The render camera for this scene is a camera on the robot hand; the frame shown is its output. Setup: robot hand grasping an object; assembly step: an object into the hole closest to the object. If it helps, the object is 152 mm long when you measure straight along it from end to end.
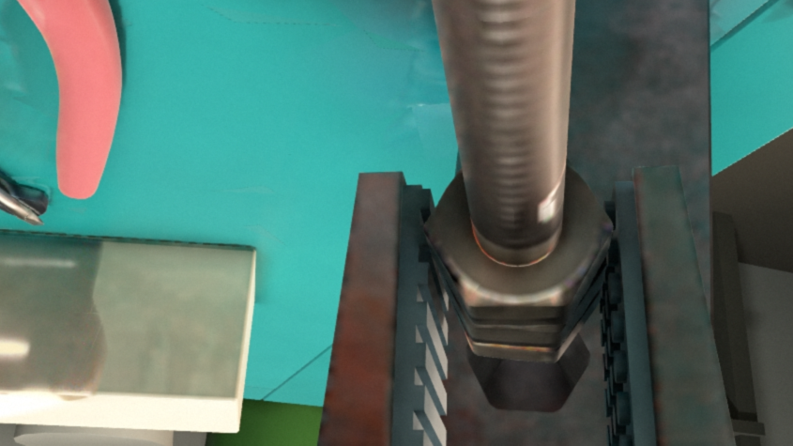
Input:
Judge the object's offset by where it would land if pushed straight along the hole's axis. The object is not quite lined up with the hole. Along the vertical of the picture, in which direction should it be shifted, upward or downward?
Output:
Upward
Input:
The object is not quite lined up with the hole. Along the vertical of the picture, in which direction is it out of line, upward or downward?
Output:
Downward
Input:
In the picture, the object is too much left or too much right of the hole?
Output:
Too much left
